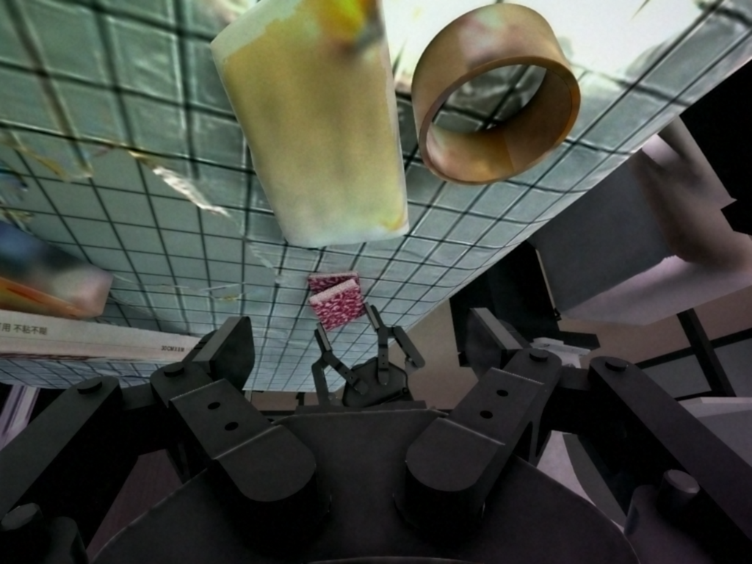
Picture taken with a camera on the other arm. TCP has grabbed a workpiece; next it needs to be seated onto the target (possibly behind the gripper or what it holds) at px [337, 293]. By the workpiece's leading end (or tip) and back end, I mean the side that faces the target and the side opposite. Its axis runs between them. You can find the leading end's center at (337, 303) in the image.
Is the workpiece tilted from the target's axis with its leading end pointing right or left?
left
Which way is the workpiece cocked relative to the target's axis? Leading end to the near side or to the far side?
far side
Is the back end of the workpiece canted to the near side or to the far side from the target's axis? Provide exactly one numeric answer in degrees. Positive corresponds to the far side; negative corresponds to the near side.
-3.7
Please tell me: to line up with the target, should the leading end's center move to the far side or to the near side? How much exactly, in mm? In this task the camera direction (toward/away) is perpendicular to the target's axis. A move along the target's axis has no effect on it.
Can't tell exactly from this view: probably between 8.0 mm to the near side and 5.0 mm to the far side. I'd look again from closer, or from another side.
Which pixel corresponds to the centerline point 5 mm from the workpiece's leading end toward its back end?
(338, 307)
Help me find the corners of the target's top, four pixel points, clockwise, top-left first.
(306, 278), (356, 274), (363, 305), (320, 309)
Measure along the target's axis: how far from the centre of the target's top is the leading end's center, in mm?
14.1 mm
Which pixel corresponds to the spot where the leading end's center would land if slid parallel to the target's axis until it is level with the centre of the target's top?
(337, 293)
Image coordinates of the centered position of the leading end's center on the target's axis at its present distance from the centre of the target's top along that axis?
(337, 303)
